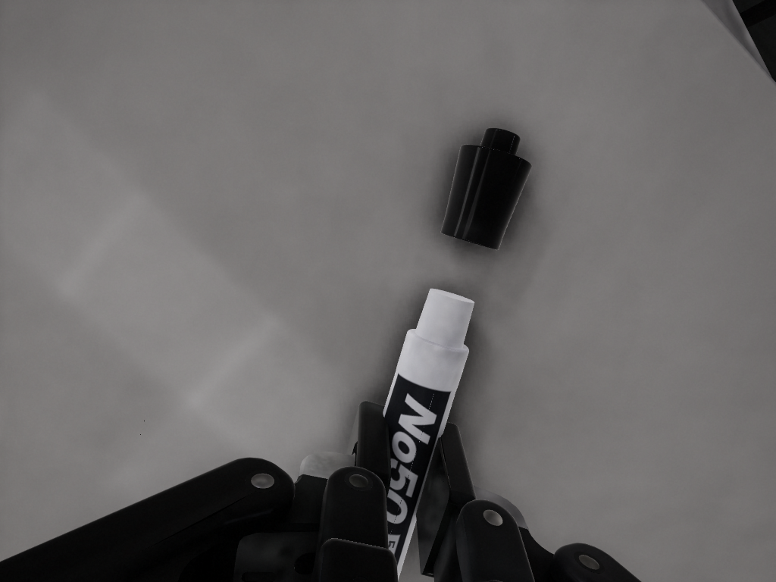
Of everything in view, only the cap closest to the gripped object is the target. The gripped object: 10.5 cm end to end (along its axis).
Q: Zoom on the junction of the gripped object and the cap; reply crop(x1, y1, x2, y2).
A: crop(260, 170, 560, 470)
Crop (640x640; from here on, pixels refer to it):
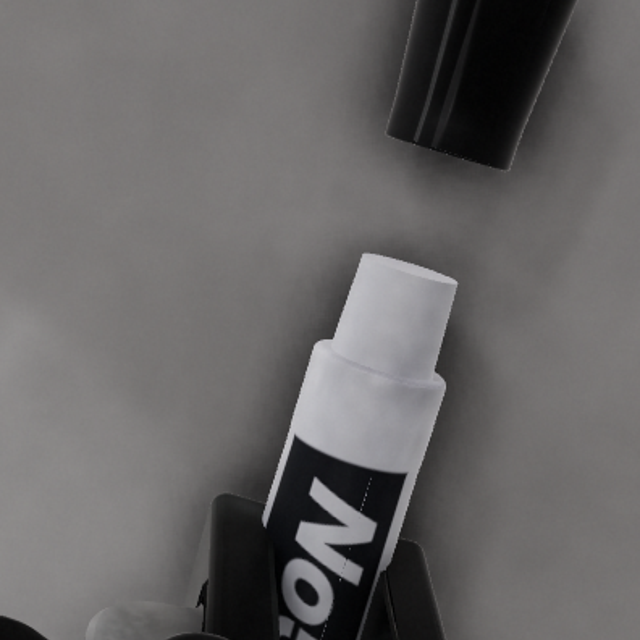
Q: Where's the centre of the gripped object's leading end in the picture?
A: (410, 268)
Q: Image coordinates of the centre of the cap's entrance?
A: (446, 153)
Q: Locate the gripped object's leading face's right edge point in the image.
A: (458, 283)
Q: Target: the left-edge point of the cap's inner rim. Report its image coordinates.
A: (393, 138)
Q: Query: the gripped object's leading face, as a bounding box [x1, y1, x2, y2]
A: [362, 253, 458, 284]
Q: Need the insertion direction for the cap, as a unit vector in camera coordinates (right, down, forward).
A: [0.28, -0.95, -0.13]
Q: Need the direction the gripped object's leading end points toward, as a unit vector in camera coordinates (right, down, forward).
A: [0.28, -0.95, -0.13]
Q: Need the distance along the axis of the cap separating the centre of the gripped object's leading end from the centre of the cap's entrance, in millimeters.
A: 14 mm
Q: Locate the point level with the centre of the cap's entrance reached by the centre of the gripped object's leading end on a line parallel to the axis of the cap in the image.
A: (446, 153)
